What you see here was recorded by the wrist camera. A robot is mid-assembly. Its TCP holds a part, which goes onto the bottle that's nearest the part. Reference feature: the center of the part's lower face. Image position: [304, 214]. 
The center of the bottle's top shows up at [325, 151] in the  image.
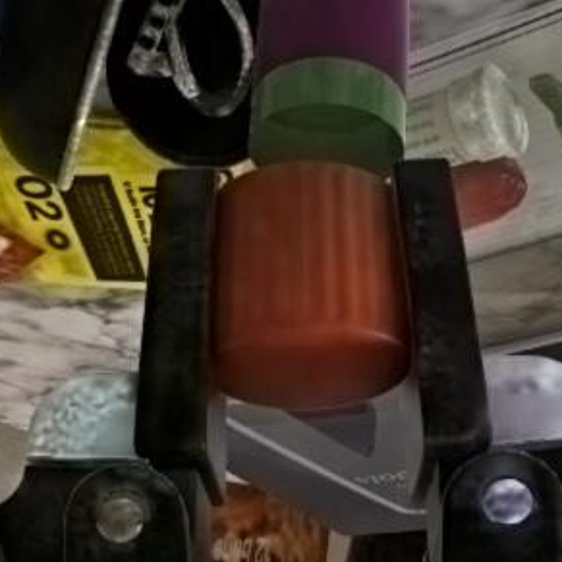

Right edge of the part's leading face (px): [401, 212]
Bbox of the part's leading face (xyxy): [206, 159, 401, 261]
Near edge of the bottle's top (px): [329, 103]
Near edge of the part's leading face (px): [307, 158]
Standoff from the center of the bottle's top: 11 mm
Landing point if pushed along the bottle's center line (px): [309, 144]
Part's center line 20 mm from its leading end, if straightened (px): [292, 362]

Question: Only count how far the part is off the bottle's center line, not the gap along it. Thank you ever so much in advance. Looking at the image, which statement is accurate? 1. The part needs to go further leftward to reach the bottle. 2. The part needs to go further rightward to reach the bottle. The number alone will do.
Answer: 2

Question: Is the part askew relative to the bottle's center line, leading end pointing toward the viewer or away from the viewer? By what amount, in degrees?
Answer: Away, 1 degree

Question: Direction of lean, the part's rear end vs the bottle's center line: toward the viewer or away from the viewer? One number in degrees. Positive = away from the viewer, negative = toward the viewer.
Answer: -1

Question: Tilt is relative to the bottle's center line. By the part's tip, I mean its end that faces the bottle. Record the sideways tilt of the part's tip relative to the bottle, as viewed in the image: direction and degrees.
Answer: Left, 5°

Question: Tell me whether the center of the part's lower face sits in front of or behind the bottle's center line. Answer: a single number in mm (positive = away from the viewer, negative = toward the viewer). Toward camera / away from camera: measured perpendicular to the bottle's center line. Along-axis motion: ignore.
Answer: -1

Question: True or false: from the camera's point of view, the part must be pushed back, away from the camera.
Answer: True
